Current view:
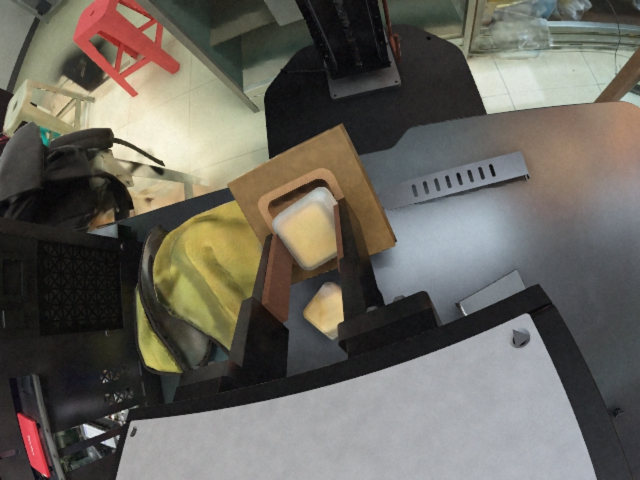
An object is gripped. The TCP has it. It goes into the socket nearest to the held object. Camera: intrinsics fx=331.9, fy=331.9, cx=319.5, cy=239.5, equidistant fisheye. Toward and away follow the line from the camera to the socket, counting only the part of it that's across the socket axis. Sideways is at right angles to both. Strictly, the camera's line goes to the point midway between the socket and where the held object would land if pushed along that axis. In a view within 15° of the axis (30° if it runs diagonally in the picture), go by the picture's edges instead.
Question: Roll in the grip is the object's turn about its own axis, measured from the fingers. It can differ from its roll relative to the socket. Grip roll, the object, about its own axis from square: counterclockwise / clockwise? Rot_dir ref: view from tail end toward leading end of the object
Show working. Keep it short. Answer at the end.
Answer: Across its leading end, its midline runs from [297, 200] to [334, 252]
Square in the fingers, that would run from [300, 198] to [331, 253]
So it's rolled about 6° counterclockwise
=> Counterclockwise

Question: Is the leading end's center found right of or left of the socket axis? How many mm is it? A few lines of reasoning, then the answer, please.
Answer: Leading end at [316, 226], socket at [309, 219]
Gap along the axis ≈ 5.4 mm
Pushed straight in, it lands at [318, 222]
Its miss has a component of 9.2 px right
Scale that way ≈ 1.84 px/mm
Offset = 9.2 / 1.84 = 5.0 mm
=> Right, 5.0 mm

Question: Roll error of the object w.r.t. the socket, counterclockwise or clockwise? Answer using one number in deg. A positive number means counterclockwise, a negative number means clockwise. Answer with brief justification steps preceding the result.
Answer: Across its leading end, its midline runs from [297, 200] to [334, 252]
Matched to the socket, that would run from [302, 197] to [330, 254]
So it's rolled about 9° counterclockwise
=> 9
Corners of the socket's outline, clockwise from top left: [264, 203], [324, 175], [354, 236], [296, 259]
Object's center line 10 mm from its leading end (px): [313, 232]
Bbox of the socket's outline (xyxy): [264, 175, 354, 259]
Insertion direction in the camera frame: [0.14, -0.42, 0.90]
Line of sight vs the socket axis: 24°
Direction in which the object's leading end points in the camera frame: [0.16, -0.35, 0.92]
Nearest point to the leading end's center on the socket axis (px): [307, 223]
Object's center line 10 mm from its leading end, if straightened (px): [313, 234]
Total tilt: 4°
